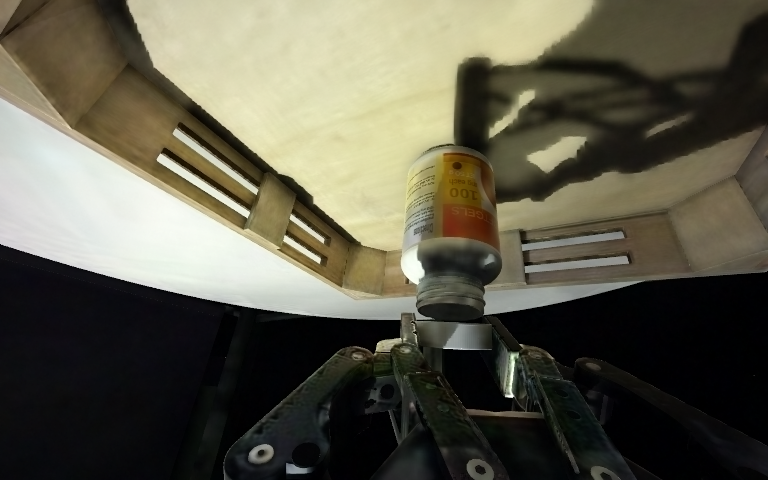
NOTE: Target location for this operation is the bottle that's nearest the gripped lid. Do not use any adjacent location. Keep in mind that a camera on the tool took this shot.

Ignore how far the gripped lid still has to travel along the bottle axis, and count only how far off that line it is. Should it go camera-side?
No.
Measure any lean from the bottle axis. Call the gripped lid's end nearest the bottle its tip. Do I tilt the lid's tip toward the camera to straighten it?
No.
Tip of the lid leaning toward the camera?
Yes
